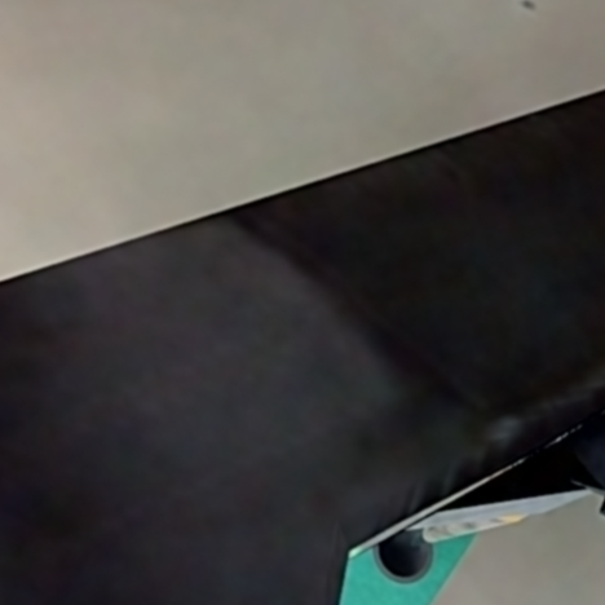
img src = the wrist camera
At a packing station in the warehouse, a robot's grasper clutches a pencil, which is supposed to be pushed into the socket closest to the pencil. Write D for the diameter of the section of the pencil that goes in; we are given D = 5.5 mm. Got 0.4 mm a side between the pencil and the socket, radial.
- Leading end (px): (412, 544)
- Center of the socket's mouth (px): (403, 550)
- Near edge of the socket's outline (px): (381, 563)
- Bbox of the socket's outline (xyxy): [378, 523, 427, 577]
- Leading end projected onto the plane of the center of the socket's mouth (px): (401, 551)
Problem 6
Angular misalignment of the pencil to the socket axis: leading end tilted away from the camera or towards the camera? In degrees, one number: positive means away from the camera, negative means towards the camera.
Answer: -3.7
